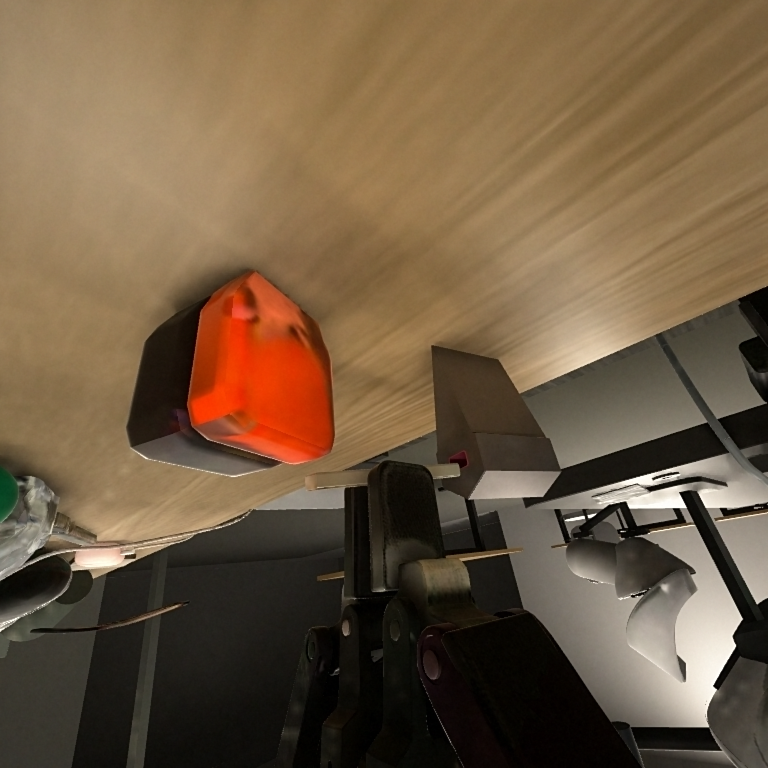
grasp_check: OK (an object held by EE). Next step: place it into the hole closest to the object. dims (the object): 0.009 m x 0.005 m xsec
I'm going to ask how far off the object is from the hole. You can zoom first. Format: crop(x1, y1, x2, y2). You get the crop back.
crop(410, 410, 510, 510)
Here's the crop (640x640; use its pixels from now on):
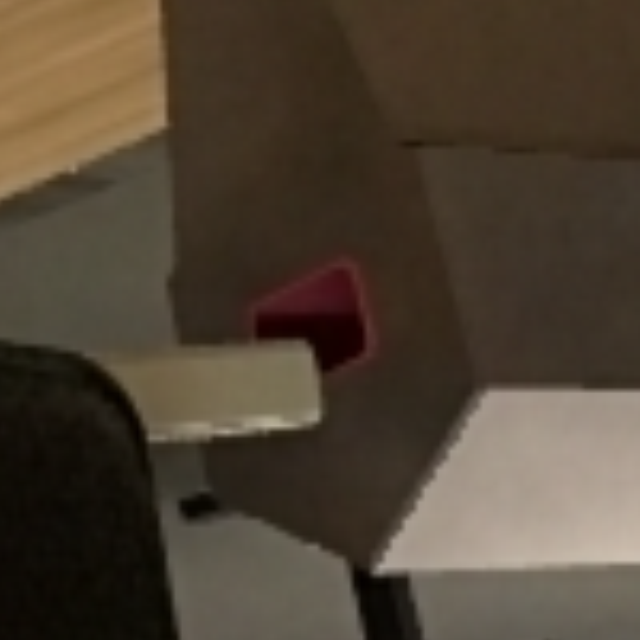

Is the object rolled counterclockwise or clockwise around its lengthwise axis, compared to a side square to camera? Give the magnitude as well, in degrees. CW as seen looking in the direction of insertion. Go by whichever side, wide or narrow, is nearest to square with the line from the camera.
counterclockwise, 2°

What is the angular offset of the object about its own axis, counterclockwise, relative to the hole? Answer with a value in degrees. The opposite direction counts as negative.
-11

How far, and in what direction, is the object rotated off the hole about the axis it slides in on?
11 degrees clockwise

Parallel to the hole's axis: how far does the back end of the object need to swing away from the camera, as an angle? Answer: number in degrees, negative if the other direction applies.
4

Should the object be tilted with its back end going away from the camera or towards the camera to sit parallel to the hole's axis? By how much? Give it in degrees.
away, 4°

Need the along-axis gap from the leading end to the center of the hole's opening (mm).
3.3 mm

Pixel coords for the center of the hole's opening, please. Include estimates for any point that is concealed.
(308, 330)

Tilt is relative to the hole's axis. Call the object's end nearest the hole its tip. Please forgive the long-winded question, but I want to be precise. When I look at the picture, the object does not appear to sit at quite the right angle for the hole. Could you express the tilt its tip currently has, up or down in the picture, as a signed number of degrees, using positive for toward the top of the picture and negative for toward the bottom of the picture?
+4°

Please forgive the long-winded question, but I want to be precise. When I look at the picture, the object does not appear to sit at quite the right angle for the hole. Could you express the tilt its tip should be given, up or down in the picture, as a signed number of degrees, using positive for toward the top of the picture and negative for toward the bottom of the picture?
-4°

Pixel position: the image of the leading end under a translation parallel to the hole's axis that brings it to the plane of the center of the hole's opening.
(310, 387)

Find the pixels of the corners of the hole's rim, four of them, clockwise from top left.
(250, 311), (348, 261), (370, 351), (270, 397)

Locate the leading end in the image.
(269, 387)

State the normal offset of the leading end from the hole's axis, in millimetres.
3.5 mm

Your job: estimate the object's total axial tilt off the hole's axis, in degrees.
5°
